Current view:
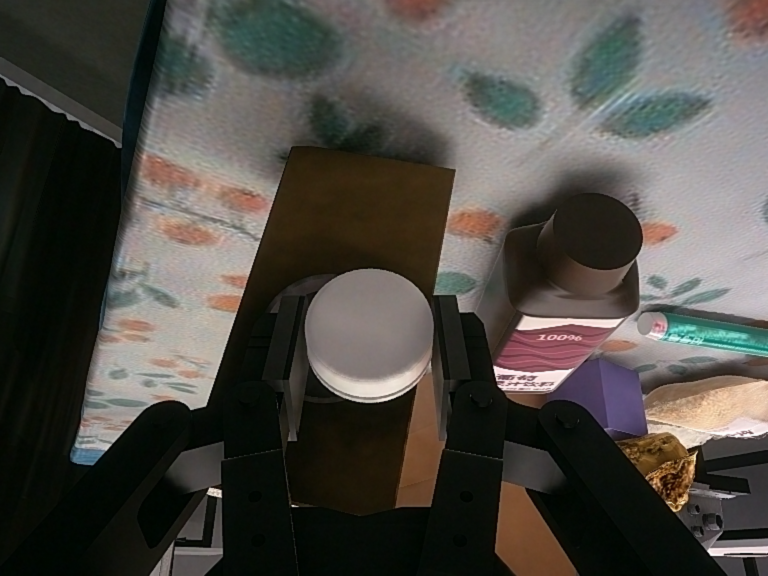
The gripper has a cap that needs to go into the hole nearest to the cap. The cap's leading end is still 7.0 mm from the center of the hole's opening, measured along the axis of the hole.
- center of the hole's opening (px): (326, 335)
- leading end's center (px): (370, 343)
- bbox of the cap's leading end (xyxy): [307, 288, 433, 403]
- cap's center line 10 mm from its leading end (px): (369, 328)
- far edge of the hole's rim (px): (319, 278)
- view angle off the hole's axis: 22 deg
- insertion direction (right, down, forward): [-0.01, 0.43, 0.90]
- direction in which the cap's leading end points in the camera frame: [0.00, 0.50, 0.86]
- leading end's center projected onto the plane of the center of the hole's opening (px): (370, 350)
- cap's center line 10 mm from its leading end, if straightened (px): (369, 330)
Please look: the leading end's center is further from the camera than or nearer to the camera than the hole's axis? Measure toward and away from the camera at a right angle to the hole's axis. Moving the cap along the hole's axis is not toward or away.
nearer
